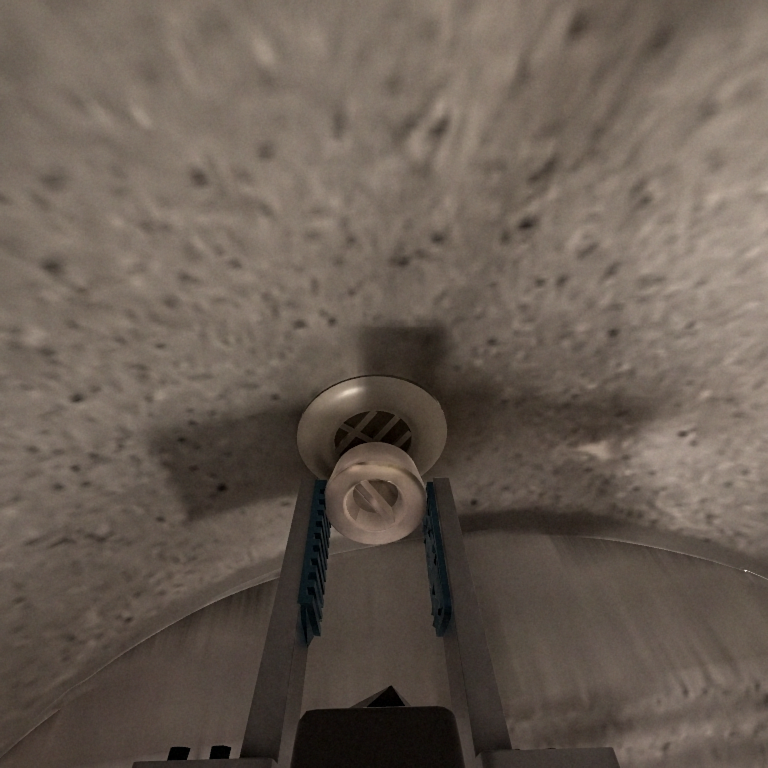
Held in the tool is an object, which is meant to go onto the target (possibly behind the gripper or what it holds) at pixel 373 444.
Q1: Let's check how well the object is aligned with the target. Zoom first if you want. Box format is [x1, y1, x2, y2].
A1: [270, 360, 510, 600]
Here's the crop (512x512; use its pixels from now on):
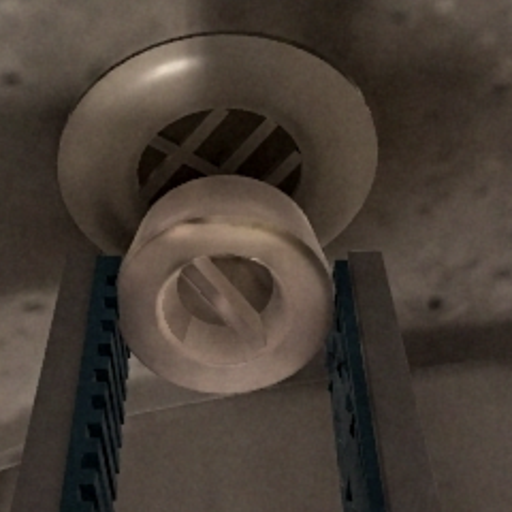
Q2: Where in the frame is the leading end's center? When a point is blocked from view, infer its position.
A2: (225, 250)
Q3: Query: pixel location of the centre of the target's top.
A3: (221, 179)
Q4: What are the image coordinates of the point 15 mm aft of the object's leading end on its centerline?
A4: (225, 305)
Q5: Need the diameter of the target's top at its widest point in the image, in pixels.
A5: 303 px
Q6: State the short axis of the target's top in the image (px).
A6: 229 px
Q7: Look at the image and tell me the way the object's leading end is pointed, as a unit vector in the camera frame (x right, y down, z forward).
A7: [-0.02, -0.36, 0.93]
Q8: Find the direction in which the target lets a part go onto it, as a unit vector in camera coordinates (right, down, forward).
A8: [-0.09, -0.53, 0.84]
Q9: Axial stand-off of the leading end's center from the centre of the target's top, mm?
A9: 7 mm
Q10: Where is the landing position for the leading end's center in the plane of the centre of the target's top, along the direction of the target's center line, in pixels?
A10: (222, 222)
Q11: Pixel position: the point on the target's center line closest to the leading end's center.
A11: (223, 206)
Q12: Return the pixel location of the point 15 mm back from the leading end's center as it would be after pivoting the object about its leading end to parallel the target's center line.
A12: (231, 318)
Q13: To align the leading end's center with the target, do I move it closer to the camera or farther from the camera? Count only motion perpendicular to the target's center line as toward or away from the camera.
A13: closer
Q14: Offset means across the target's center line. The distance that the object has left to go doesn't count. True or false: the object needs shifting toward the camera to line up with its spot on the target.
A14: True
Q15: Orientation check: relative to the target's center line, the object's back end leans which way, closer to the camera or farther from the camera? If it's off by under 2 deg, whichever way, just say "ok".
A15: closer
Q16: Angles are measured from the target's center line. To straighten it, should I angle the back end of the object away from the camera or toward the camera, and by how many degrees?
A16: Away from the camera, 11.1 degrees
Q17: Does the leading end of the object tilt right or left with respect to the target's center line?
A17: right
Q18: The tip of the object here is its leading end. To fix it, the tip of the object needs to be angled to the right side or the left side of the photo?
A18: It needs to be angled to the left side.
